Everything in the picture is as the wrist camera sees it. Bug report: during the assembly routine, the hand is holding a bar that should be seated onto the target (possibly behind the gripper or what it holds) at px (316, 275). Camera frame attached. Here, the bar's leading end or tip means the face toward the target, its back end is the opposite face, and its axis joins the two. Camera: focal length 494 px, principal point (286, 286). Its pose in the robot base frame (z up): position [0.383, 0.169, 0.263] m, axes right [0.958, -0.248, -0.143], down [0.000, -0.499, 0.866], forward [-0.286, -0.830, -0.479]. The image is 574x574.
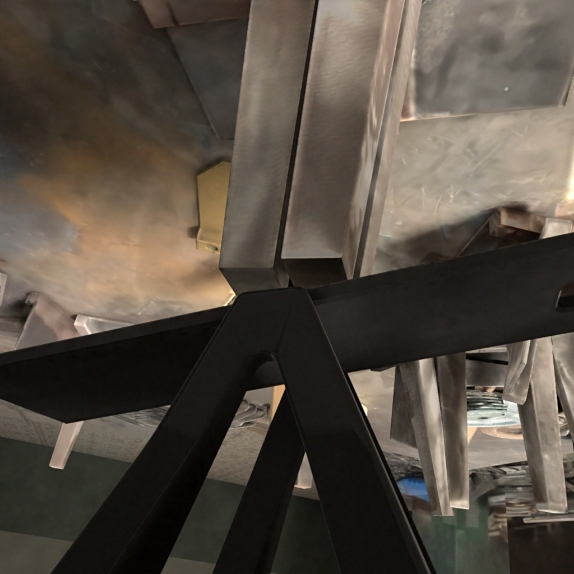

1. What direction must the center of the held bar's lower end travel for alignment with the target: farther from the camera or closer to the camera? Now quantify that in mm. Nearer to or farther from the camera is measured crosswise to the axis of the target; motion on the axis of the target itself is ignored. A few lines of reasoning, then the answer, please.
Leading end at (290, 334), target at (316, 275)
Gap along the axis ≈ 20.1 mm
Pushed straight on, it lands at (301, 264)
Its miss has a component of 8.2 px closer to the camera
Scale that way ≈ 1.94 px/mm
Offset = 8.2 / 1.94 = 4.2 mm
So: Farther, 4.2 mm
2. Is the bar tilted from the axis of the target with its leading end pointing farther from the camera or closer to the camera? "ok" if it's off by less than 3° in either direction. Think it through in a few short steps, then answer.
Leading end at (290, 334)
10 mm back along its center line: (294, 373)
If it were straight, that would be at (284, 374)
The difference has a component of 0.6 px closer to the camera
At about 1.41 px/mm, that's 0.6 / 1.41 = 0.4 mm
Its back end leans asin(0.4 / 10) = 2° that way, so its leading end points farther from the camera
So: ok
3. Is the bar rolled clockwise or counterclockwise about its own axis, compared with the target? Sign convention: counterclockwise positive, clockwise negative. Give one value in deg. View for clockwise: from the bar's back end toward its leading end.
1
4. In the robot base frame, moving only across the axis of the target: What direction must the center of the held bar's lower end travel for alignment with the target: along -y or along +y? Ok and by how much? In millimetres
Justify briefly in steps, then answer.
Move right ≈ 4.4 mm, along [0.96, -0.28, 0.00]
Move farther from the camera ≈ 4.2 mm, along [-0.28, -0.96, 0.00]
y: 4.4 × -0.28 + 4.2 × -0.96 = -5.3 mm
So: -y, 5.3 mm
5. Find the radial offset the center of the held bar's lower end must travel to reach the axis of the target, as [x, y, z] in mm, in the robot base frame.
[3.0, -5.3, 0.0]
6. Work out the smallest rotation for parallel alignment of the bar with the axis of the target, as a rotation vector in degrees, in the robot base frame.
[-1, -13, 0]
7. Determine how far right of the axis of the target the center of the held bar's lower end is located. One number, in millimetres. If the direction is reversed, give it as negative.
-4.4
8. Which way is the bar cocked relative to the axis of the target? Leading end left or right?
Left
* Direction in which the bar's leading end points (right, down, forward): [-0.09, -0.85, 0.51]
